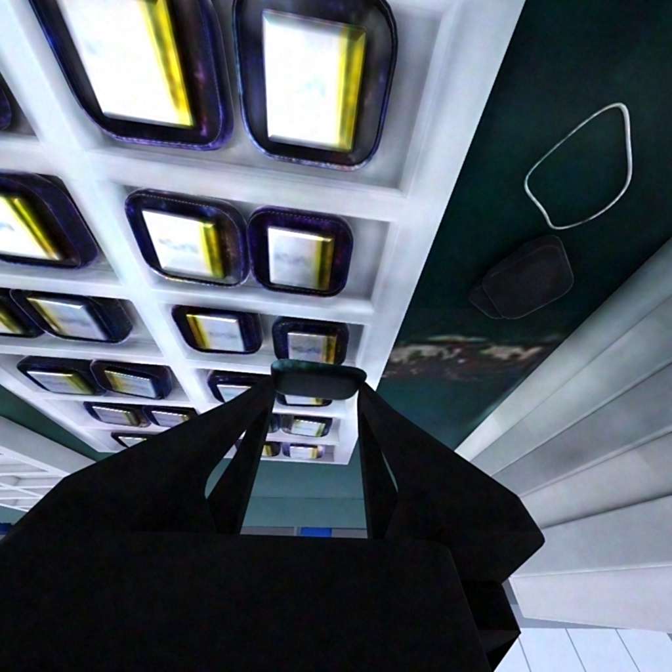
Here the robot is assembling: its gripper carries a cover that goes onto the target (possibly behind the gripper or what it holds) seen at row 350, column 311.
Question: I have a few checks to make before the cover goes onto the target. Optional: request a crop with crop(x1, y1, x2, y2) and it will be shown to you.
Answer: crop(230, 280, 390, 440)
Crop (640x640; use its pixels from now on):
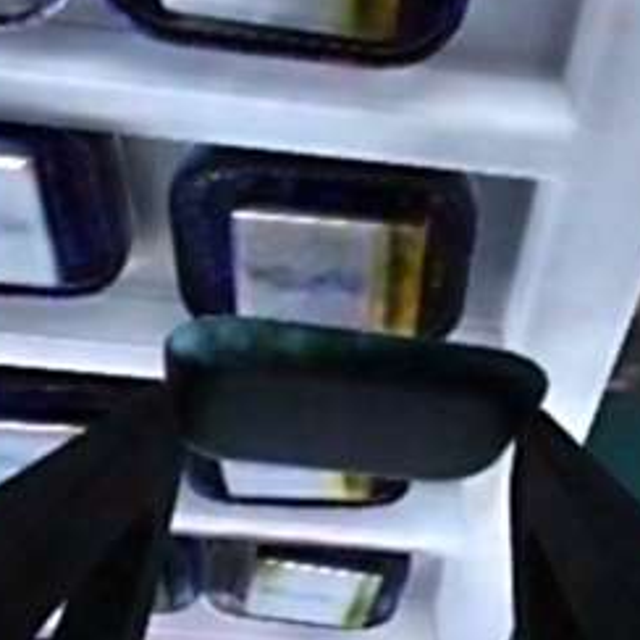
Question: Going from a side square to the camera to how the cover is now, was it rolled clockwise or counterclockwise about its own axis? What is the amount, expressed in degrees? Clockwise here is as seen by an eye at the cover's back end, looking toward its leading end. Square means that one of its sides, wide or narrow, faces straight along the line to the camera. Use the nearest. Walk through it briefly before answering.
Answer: Across its leading end, its midline runs from (164, 379) to (523, 420)
Square to the camera, that would run from (166, 388) to (528, 412)
So it's rolled about 6° clockwise
Answer: clockwise, 6°
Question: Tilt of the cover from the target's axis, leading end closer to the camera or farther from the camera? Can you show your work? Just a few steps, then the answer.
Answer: Leading end at (349, 400)
10 mm back along its center line: (343, 477)
If it were straight, that would be at (343, 468)
The difference has a component of 11.3 px farther from the camera
At about 4.75 px/mm, that's 11.3 / 4.75 = 2.4 mm
Its back end leans asin(2.4 / 10) = 14° that way, so its leading end points closer to the camera
Answer: closer
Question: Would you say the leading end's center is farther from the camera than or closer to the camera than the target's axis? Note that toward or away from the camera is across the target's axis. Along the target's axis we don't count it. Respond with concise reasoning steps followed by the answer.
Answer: Leading end at (349, 400), target at (326, 283)
Gap along the axis ≈ 27.4 mm
Pushed straight on, it lands at (363, 253)
Its miss has a component of 34.2 px closer to the camera
Scale that way ≈ 4.69 px/mm
Offset = 34.2 / 4.69 = 7.3 mm
Answer: closer
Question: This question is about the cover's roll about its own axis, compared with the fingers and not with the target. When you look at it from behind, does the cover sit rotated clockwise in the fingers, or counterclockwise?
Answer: clockwise
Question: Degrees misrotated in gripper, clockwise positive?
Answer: +8°
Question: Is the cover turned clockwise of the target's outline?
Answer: Yes.
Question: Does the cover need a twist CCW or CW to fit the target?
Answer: It needs an 8° twist CCW.
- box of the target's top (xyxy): [226, 211, 427, 347]
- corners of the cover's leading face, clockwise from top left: (160, 303), (574, 355), (485, 470), (167, 436)
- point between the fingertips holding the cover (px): (349, 434)
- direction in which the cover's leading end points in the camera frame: [0.03, -0.82, 0.57]
